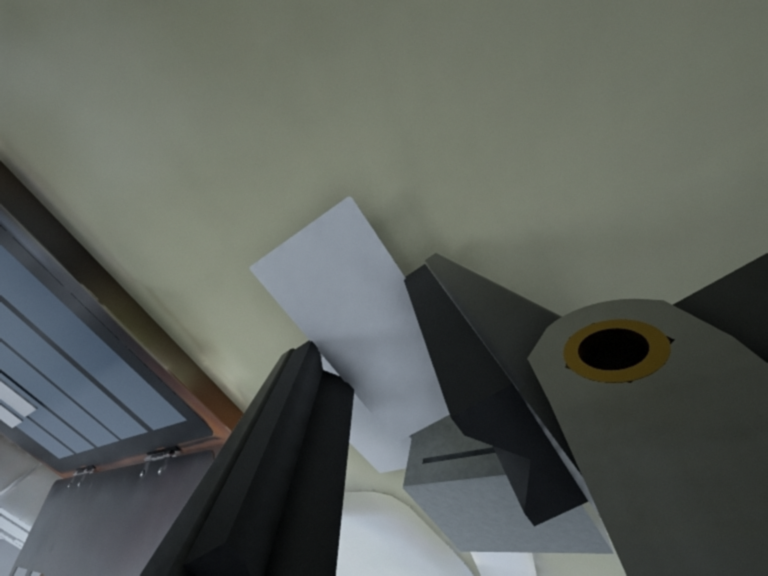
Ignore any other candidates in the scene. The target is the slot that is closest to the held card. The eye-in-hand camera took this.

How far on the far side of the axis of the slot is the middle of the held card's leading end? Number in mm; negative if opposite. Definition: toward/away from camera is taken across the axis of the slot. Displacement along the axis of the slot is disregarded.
2.5
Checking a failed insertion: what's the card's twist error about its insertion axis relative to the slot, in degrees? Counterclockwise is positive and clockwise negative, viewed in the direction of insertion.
19°
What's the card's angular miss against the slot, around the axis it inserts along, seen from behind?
19 degrees counterclockwise
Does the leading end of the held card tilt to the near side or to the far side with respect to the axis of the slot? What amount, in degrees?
1° to the far side
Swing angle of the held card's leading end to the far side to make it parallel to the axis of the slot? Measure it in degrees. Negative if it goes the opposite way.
-1
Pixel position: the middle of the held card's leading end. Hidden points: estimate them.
x=438, y=418
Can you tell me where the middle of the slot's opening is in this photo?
x=466, y=454
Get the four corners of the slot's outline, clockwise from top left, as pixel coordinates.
x=423, y=458, x=516, y=443, x=517, y=449, x=422, y=463
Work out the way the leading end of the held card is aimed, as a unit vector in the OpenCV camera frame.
[0.55, 0.79, 0.27]
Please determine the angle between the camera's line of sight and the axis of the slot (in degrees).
42
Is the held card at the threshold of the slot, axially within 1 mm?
No
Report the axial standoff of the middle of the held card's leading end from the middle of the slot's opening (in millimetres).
16.1
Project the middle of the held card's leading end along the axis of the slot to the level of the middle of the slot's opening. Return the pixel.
x=462, y=449
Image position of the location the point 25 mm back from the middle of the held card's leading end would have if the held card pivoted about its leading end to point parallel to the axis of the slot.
x=397, y=365
